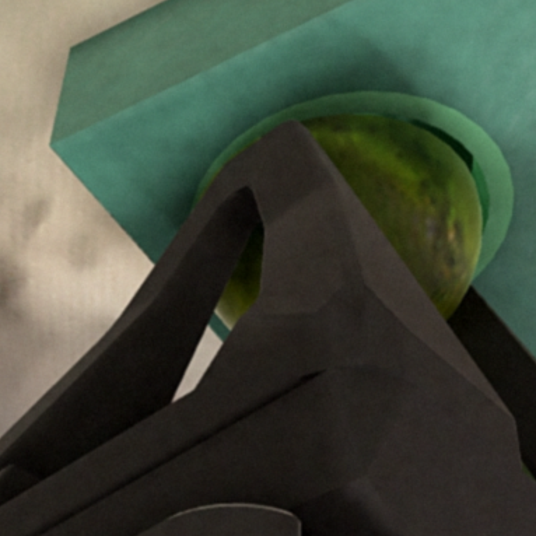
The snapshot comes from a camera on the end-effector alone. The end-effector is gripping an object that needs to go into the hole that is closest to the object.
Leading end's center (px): (337, 228)
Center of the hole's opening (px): (354, 223)
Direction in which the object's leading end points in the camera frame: [-0.13, -0.59, 0.79]
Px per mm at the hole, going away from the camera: 4.4
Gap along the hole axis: 0.7 cm
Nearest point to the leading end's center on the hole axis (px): (359, 252)
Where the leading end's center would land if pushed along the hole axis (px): (333, 199)
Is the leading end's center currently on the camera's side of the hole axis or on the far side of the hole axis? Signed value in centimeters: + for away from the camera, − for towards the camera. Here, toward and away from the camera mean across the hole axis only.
-0.6
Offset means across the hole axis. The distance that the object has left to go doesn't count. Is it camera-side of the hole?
Yes.
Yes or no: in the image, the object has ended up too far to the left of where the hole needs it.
Yes
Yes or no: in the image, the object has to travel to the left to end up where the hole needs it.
No
